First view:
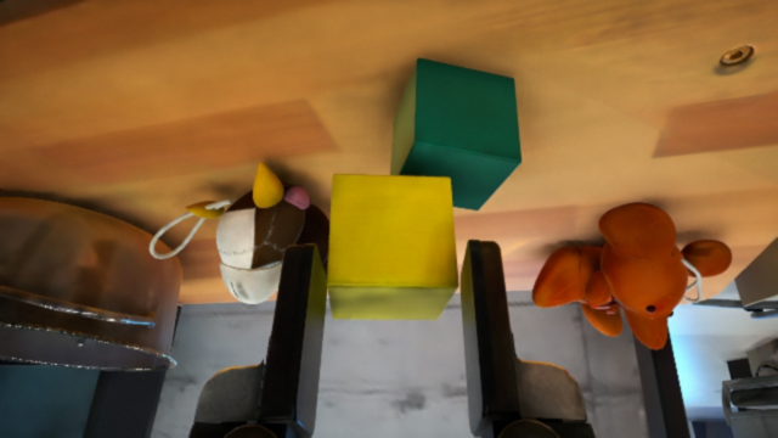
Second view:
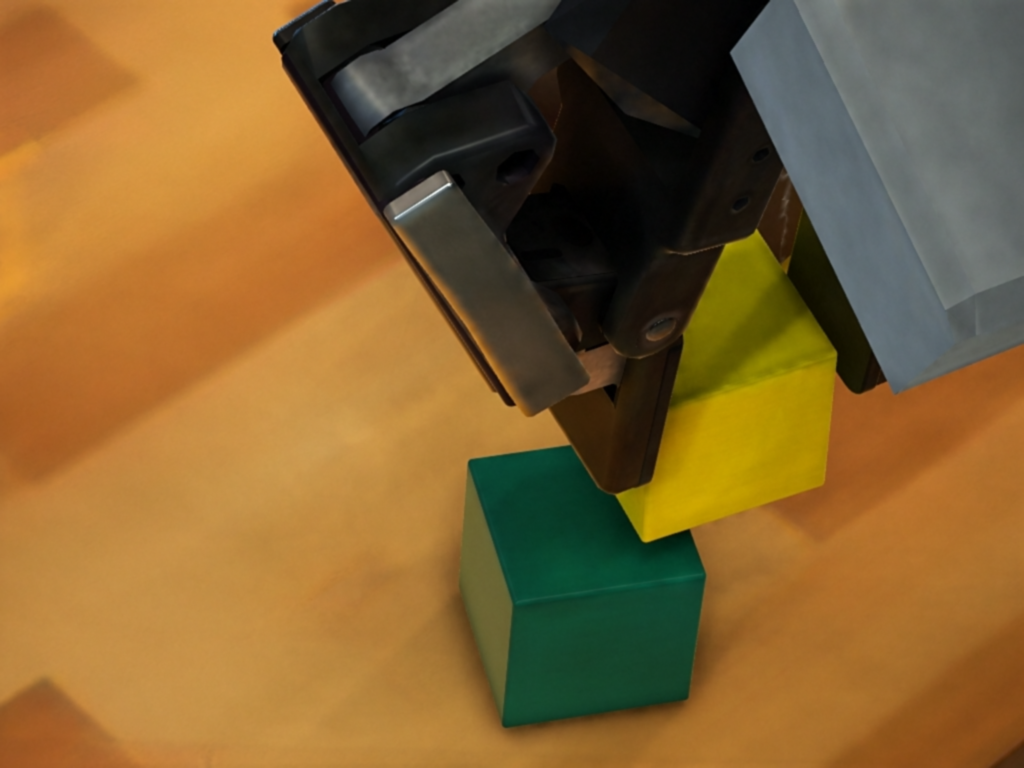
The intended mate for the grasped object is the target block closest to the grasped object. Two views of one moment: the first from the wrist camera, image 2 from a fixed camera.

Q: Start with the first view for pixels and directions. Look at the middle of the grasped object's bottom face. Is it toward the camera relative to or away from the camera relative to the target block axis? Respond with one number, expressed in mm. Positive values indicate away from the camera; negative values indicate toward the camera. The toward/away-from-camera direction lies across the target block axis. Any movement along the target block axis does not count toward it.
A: -1

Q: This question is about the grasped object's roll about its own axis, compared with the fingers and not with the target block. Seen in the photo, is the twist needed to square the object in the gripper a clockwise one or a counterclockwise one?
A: It's a counterclockwise twist.

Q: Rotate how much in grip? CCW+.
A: +5.8°

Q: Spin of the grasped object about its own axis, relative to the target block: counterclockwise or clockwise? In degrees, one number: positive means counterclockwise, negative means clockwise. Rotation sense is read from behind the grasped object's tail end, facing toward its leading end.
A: 9.2

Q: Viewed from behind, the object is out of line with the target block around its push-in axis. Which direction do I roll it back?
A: Clockwise

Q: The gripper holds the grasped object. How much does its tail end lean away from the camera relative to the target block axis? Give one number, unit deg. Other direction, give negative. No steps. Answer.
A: 0.0

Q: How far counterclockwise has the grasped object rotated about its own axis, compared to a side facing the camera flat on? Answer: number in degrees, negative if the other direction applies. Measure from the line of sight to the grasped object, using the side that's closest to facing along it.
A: -4.0

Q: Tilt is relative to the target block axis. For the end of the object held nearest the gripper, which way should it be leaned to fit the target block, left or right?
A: left

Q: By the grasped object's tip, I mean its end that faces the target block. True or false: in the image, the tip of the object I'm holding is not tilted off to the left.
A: False

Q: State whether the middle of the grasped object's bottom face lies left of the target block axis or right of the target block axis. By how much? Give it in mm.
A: 17 mm left

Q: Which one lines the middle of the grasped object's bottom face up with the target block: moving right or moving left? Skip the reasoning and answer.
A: right
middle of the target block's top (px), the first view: (450, 181)
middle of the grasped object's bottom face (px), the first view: (388, 202)
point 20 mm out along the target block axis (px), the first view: (450, 246)
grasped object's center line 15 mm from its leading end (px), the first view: (388, 253)
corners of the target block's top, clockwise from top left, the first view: (414, 142), (523, 162), (478, 212), (387, 197)
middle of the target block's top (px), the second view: (585, 515)
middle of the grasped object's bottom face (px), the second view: (693, 446)
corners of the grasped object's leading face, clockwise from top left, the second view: (562, 407), (740, 351), (825, 486), (643, 545)
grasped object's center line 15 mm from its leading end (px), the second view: (697, 378)
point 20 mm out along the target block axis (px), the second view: (596, 422)
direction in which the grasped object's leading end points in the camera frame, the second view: [-0.01, 0.67, 0.74]
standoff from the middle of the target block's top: 8 mm
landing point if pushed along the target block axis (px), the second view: (688, 482)
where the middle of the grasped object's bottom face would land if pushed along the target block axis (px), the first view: (389, 178)

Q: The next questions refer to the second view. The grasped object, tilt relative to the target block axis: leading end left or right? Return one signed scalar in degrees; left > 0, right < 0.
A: -2.8

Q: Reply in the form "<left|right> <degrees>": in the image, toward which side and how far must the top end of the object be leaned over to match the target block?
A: right 2.8
